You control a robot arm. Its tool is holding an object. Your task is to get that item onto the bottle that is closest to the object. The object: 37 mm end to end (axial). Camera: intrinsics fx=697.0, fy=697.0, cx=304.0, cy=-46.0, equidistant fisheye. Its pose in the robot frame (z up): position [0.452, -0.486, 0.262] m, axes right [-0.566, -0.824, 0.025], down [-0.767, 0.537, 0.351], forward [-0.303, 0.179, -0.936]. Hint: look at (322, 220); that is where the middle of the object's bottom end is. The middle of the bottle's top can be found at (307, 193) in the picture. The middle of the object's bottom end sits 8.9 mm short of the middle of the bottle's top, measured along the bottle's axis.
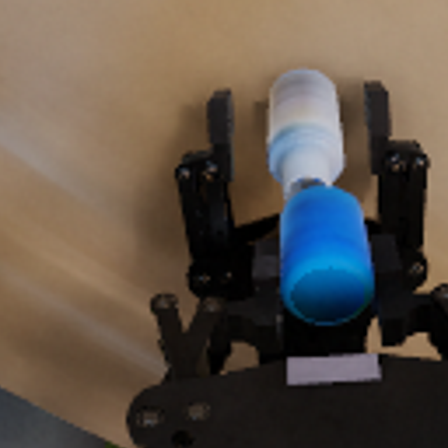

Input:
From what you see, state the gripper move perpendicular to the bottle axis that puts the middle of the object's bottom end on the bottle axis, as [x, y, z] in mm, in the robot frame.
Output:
[5.9, 1.4, 0.0]

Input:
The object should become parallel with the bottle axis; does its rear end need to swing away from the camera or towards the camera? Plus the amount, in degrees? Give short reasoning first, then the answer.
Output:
Leading end at (322, 220)
30 mm back along its center line: (326, 279)
If it were straight, that would be at (326, 289)
The difference has a component of 9.9 px towards the camera
At about 2.32 px/mm, that's 9.9 / 2.32 = 4.3 mm
Its rear end leans asin(4.3 / 30) = 8° that way, so its leading end points away from the camera
Final answer: 8° away

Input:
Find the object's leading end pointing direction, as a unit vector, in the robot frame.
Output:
[-0.12, 0.08, -0.99]

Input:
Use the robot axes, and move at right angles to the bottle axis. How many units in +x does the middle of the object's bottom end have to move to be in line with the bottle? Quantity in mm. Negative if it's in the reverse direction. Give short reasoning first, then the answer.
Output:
Move right ≈ -4.3 mm, along [-0.52, -0.85, 0.00]
Move away from the camera ≈ -4.3 mm, along [-0.85, 0.52, 0.00]
x: -4.3 × -0.52 + -4.3 × -0.85 = 5.9 mm
Final answer: 5.9

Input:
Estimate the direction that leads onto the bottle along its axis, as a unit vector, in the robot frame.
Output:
[0.00, 0.00, -1.00]
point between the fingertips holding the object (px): (325, 264)
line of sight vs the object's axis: 34°
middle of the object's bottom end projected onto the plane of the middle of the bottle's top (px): (320, 202)
